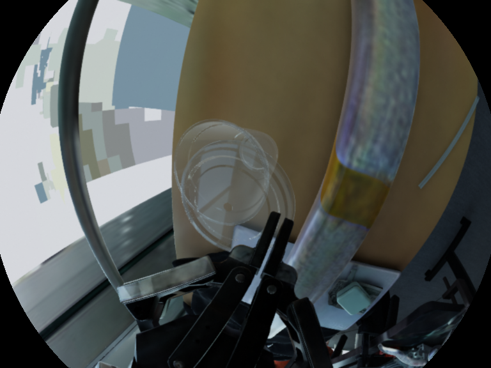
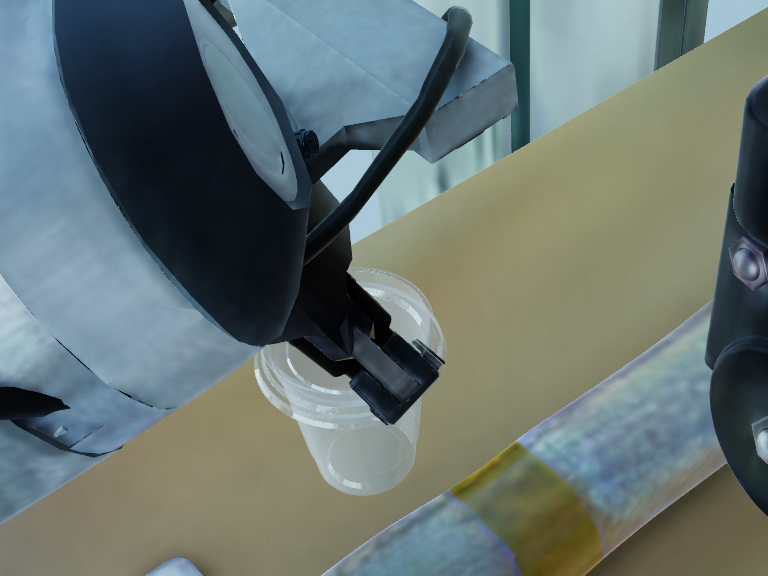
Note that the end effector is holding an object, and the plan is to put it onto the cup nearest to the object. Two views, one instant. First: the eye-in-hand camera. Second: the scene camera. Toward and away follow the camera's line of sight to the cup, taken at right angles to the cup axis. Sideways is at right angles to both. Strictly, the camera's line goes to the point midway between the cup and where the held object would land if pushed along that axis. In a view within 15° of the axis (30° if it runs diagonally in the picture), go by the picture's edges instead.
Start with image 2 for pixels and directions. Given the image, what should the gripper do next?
Move the object 25.6 mm away from the camera. Then slide it straight on.
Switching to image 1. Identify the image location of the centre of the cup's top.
(213, 176)
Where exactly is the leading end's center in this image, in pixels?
(232, 202)
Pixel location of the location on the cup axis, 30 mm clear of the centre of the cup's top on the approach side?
(189, 189)
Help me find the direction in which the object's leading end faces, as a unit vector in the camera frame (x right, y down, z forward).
[0.36, -0.33, 0.87]
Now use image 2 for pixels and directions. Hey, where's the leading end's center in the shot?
(350, 354)
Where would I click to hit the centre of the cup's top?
(346, 325)
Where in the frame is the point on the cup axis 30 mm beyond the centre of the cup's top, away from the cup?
(339, 283)
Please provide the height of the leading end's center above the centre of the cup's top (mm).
5.1
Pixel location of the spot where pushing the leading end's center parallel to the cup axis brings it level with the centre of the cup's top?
(351, 361)
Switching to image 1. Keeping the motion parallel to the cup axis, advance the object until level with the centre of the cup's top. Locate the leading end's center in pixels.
(235, 200)
